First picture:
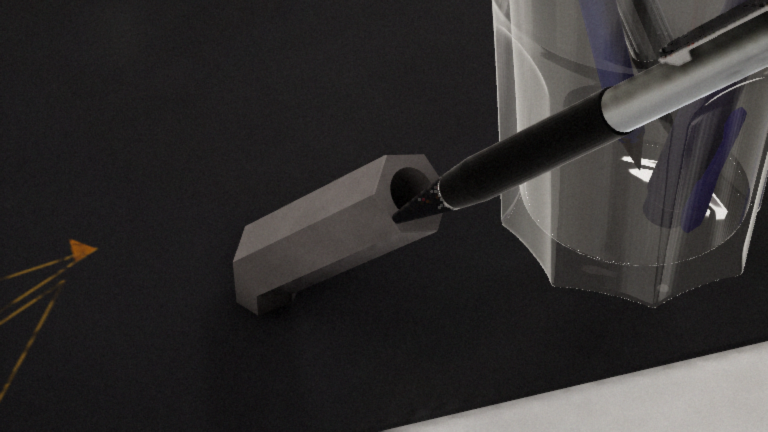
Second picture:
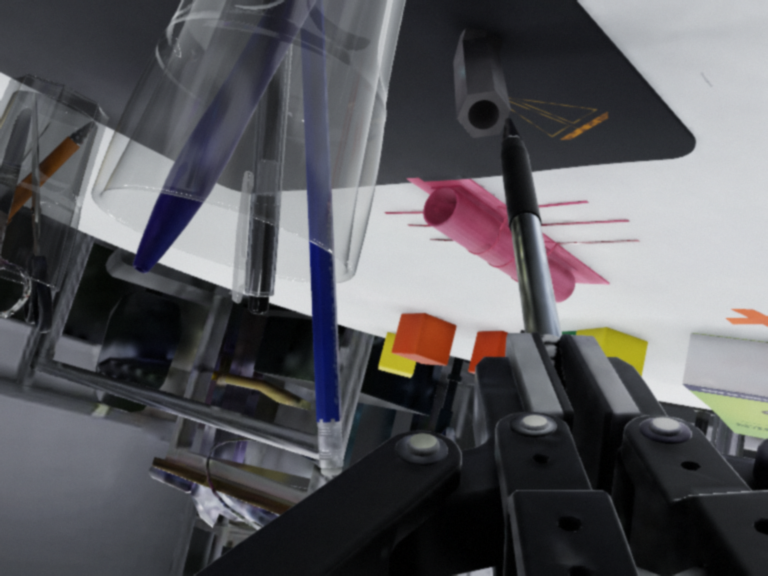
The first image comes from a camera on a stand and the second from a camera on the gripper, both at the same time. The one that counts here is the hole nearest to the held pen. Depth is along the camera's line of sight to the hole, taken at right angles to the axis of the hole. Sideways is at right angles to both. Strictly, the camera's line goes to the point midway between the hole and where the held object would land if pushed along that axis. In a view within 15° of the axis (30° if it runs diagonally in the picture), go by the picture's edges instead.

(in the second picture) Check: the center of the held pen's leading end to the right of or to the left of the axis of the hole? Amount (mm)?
7.7 mm right

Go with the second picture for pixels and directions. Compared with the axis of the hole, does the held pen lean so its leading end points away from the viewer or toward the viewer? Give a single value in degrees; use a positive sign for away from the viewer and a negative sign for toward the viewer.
-1

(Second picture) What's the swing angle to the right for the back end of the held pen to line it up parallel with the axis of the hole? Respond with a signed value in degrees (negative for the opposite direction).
+1

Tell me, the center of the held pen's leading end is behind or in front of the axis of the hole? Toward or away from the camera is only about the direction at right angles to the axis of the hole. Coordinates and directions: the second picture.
behind

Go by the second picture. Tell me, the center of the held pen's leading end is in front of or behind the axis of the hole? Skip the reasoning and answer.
behind

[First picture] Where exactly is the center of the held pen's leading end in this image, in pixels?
[396, 218]

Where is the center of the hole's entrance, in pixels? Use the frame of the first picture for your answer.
[412, 192]

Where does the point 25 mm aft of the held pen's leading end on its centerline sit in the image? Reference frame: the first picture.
[470, 182]

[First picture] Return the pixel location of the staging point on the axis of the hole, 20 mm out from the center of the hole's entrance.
[471, 165]

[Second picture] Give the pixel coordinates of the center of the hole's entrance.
[483, 114]

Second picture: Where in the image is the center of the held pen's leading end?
[508, 120]

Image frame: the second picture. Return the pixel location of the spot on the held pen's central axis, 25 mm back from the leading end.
[513, 153]

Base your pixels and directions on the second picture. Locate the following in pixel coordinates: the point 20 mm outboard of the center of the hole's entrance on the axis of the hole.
[486, 139]

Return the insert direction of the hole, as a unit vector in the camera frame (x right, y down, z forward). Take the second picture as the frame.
[0.05, -0.57, 0.82]

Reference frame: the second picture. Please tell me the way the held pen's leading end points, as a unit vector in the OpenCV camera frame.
[0.06, -0.58, 0.81]

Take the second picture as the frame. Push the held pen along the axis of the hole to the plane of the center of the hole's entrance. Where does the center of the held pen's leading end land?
[507, 118]

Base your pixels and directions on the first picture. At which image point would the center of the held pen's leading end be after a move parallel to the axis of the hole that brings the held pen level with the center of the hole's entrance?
[391, 220]

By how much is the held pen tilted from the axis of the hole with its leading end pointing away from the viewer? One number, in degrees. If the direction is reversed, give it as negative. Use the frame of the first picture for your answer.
0

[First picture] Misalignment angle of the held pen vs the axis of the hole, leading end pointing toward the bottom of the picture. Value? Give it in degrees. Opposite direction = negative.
+1

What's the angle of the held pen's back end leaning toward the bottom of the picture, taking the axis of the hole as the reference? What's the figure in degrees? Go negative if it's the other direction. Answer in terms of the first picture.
-1
